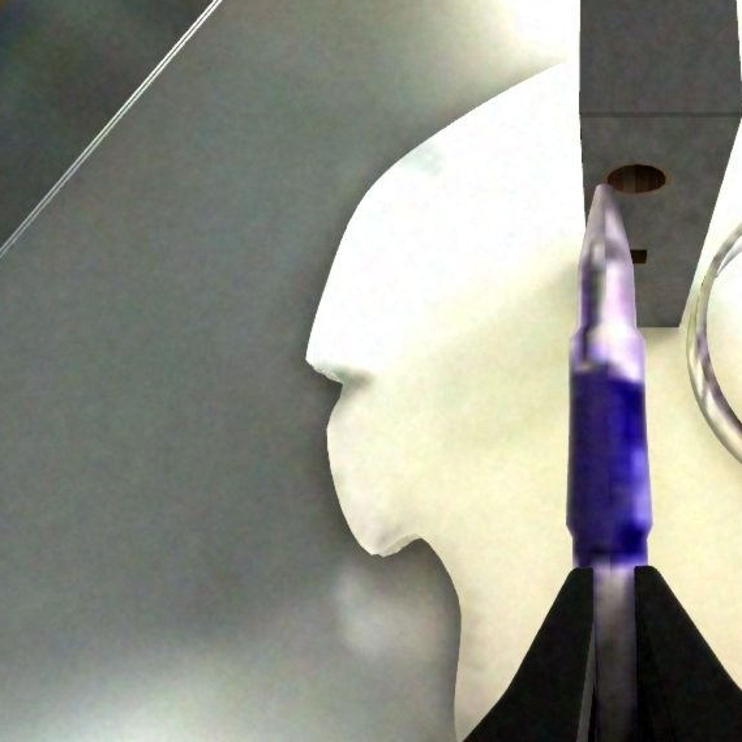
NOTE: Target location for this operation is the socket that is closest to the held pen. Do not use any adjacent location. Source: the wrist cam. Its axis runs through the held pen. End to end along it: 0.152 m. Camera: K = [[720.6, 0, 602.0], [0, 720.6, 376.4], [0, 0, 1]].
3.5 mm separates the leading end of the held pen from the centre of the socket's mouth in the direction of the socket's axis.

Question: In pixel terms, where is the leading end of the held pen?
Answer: x=604, y=187
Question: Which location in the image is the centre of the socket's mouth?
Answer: x=636, y=180
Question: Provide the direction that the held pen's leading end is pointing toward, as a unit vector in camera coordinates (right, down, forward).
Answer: [-0.02, -0.98, 0.18]
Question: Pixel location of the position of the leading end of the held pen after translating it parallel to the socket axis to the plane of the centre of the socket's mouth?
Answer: x=604, y=168
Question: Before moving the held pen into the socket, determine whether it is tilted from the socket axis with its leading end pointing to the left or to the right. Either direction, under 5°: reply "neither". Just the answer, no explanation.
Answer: neither
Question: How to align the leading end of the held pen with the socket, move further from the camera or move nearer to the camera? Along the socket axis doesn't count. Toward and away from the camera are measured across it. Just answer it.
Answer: further
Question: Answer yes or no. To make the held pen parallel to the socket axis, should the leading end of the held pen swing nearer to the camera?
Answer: no
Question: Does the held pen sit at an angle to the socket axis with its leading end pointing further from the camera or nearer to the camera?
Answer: nearer
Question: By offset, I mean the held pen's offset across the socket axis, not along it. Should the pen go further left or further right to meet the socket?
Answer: right
